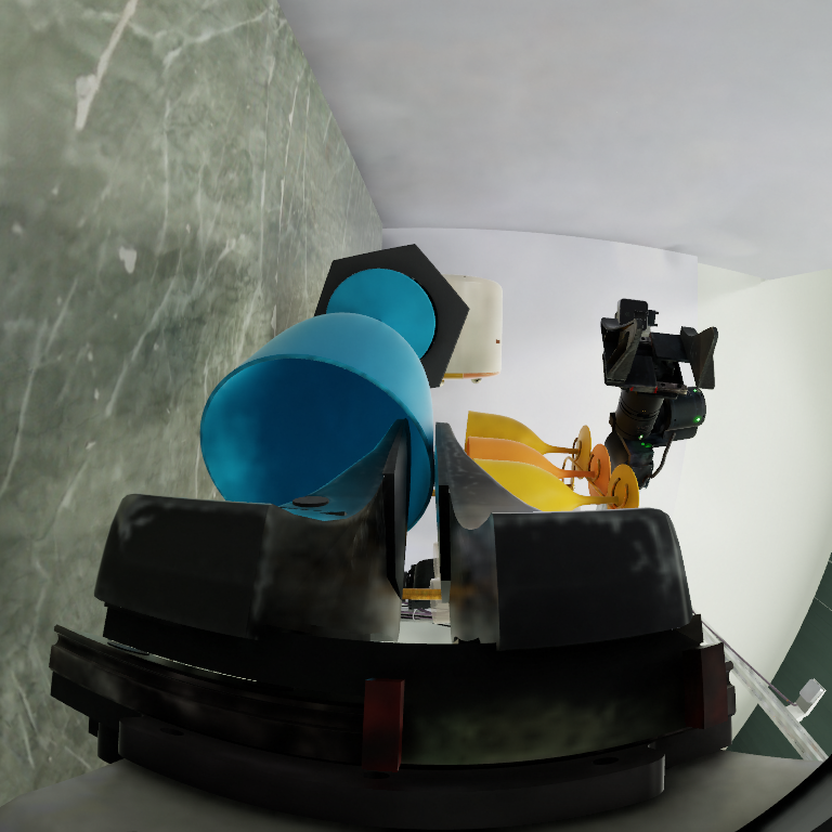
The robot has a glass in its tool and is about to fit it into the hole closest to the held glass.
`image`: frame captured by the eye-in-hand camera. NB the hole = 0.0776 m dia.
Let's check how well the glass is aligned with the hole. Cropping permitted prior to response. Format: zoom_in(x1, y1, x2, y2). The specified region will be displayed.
zoom_in(260, 40, 720, 500)
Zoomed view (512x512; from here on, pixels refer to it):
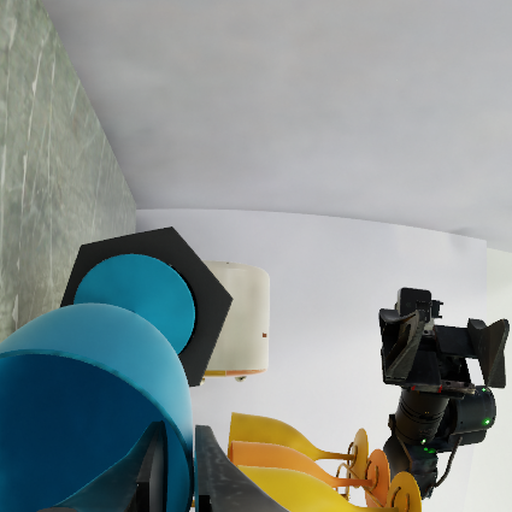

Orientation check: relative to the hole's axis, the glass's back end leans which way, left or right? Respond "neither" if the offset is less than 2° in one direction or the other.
neither

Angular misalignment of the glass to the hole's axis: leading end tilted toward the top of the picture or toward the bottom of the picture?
Up

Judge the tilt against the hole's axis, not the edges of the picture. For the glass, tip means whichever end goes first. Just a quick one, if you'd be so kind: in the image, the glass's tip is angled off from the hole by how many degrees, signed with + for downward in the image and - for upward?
-16°

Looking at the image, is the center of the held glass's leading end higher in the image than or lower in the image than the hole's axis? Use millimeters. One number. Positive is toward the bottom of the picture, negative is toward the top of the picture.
-0.7

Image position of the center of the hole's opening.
(139, 314)

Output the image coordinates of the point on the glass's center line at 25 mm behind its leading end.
(126, 326)

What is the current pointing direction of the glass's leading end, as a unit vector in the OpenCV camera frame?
[0.07, -0.50, 0.86]

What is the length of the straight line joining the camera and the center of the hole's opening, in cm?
30.6 cm

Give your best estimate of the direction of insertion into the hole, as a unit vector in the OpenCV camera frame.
[0.06, -0.25, 0.97]

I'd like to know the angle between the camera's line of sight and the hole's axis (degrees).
8

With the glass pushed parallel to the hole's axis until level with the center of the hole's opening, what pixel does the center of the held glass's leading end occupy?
(138, 313)

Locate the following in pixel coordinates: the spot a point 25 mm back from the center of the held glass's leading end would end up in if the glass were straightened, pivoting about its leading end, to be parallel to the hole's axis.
(126, 315)

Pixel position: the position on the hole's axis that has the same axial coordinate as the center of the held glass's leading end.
(134, 315)

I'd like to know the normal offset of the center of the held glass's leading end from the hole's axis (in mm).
1.3
